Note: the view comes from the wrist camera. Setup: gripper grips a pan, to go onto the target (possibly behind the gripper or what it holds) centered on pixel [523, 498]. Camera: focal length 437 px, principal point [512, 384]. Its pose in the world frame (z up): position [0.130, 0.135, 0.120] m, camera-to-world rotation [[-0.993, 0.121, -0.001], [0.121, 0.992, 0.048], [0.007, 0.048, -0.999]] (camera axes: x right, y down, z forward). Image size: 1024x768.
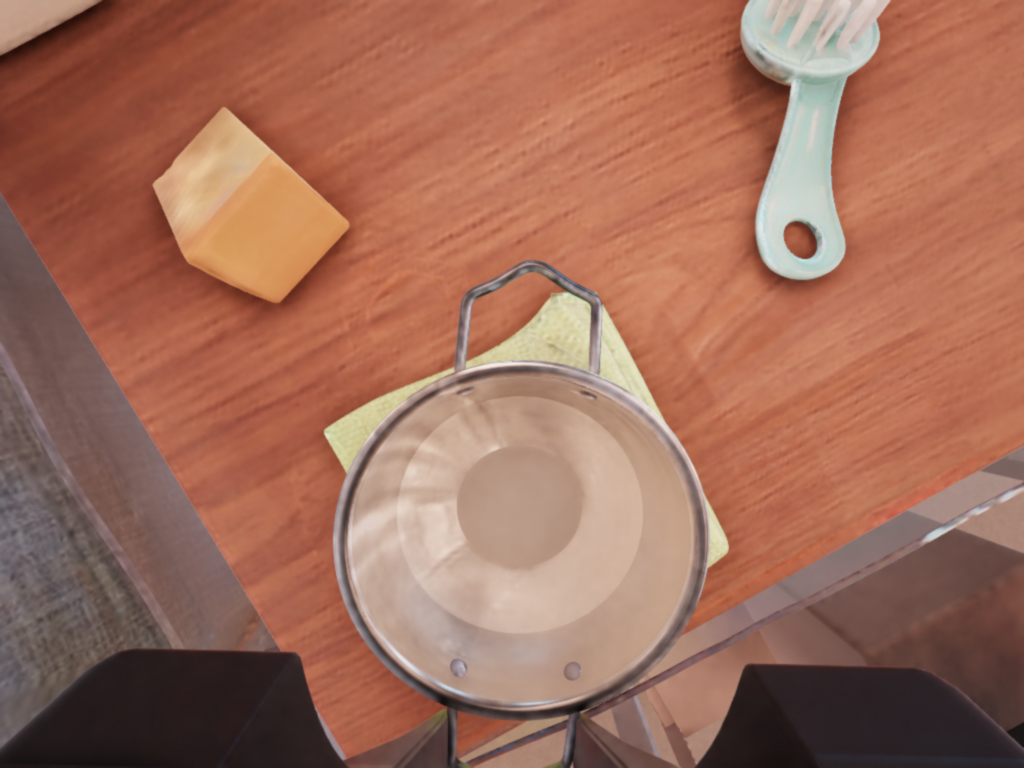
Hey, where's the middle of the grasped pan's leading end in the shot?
[520, 505]

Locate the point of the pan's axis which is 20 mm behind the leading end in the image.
[522, 532]

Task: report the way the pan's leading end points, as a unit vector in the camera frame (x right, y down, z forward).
[-0.01, -0.11, 0.99]

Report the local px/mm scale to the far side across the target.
2.9

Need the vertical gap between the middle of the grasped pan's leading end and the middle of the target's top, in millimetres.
5.0

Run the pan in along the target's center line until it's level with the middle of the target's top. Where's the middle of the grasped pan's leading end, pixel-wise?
[520, 501]

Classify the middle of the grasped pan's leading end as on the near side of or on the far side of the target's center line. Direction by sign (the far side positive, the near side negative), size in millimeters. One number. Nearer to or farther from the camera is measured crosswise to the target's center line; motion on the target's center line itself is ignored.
+0.6

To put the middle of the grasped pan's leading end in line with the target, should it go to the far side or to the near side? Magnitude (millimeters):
0.6 mm to the near side

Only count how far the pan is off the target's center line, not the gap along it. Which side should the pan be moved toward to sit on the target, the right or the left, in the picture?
right

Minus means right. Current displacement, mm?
1.1 mm

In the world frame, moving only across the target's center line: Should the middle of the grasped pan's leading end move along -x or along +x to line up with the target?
-x

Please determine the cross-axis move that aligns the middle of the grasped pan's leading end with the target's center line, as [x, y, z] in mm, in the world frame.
[-1.1, -0.6, 0.0]

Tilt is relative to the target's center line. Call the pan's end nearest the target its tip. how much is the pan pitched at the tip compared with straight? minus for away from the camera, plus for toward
+3°

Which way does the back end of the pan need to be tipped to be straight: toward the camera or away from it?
The back end needs to be tipped toward the camera.

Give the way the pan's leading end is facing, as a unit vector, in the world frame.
[0.00, -0.06, -1.00]
